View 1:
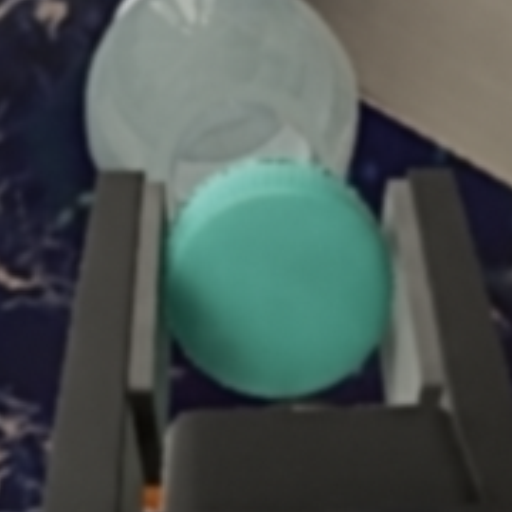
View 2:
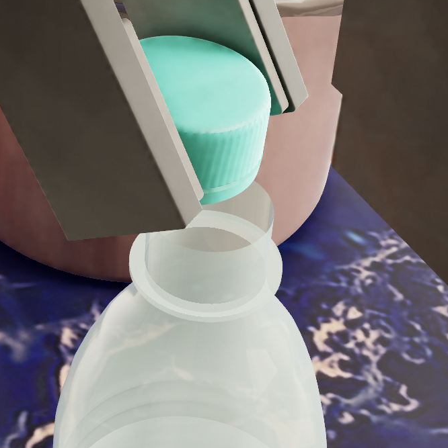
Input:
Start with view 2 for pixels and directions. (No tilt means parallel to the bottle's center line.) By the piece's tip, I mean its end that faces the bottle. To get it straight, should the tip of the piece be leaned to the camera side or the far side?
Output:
Lean it 2° to the far side.
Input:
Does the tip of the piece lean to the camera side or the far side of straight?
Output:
It leans to the camera side, by 2°.
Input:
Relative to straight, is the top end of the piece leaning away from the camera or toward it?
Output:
It leans 2 degrees away from the camera.
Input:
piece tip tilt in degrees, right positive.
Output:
-5
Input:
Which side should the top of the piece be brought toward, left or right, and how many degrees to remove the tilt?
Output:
Left, 5°
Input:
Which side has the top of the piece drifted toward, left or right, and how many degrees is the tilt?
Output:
Right, 5°
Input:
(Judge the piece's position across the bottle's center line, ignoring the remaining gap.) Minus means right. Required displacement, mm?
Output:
-7.9 mm
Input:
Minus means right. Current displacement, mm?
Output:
7.9 mm
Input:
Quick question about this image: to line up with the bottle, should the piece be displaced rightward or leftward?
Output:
It should be displaced rightward.
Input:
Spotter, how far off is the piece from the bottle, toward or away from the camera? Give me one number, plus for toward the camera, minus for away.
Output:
-1.0 mm
